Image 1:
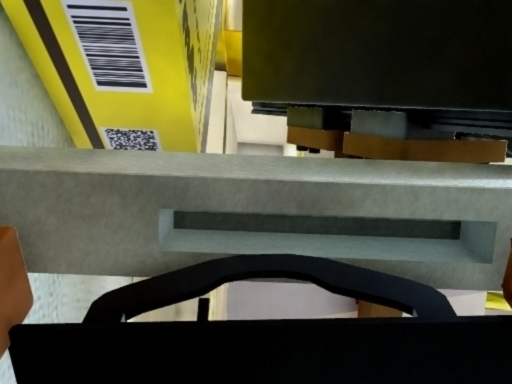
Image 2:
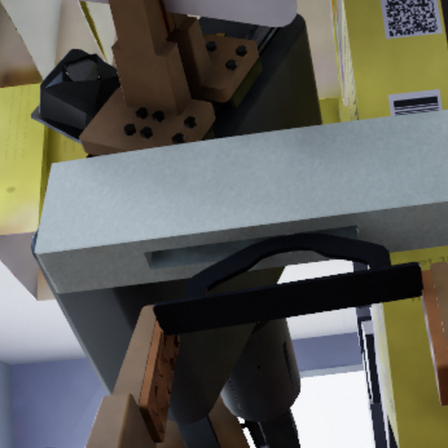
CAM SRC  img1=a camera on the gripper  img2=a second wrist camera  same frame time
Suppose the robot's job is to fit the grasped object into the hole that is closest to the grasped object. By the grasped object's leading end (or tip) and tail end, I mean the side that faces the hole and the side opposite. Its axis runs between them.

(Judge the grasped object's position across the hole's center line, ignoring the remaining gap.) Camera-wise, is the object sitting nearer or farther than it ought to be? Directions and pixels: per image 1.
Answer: farther

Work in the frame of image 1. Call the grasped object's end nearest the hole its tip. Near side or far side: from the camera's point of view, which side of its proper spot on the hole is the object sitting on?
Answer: Far side

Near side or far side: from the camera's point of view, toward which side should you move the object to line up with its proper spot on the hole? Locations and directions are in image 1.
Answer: Near side

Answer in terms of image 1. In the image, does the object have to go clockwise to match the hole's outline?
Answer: Yes.

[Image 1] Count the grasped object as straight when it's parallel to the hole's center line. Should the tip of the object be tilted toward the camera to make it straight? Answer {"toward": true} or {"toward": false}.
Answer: {"toward": false}

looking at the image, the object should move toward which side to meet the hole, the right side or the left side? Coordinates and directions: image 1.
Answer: the right side

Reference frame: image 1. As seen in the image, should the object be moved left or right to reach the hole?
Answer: Right

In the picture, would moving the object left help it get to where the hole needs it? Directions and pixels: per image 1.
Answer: No
